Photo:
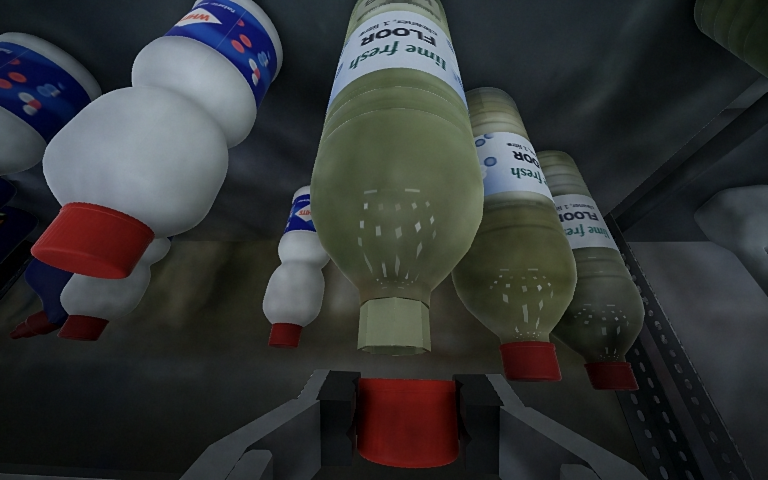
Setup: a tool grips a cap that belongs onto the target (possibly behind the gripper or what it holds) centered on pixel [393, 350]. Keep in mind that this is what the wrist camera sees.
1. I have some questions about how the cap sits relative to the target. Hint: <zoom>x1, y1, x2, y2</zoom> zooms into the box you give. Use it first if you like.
<zoom>310, 290, 500, 480</zoom>
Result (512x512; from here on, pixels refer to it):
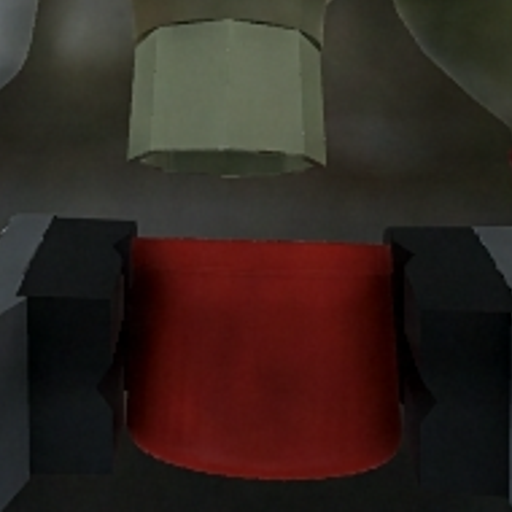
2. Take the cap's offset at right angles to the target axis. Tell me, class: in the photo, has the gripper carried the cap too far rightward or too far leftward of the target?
It has carried it too far rightward.
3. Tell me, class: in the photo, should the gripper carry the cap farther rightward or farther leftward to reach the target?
It should carry it farther leftward.
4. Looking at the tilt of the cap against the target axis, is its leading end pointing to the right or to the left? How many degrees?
0 degrees
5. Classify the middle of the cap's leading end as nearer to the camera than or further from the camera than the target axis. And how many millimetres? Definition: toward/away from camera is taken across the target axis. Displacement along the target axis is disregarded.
Unclear from this view: somewhere between 7.0 mm nearer and 3.0 mm further. I'd look again from closer, or from another side.
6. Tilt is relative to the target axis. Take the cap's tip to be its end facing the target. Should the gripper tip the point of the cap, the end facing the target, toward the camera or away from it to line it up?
Away from it
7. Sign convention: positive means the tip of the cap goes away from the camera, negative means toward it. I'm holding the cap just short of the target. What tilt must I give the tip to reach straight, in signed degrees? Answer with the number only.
3
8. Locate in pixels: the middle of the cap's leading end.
(259, 240)
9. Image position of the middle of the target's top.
(225, 164)
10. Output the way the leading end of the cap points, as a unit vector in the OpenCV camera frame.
[0.02, -0.88, 0.47]
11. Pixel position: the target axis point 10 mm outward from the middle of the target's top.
(224, 252)
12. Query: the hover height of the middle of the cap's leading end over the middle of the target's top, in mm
8.6 mm
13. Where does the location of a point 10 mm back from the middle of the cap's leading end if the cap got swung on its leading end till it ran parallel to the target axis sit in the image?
(260, 341)
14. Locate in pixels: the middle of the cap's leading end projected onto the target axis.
(224, 240)
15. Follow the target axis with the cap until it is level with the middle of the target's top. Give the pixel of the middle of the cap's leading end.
(258, 162)
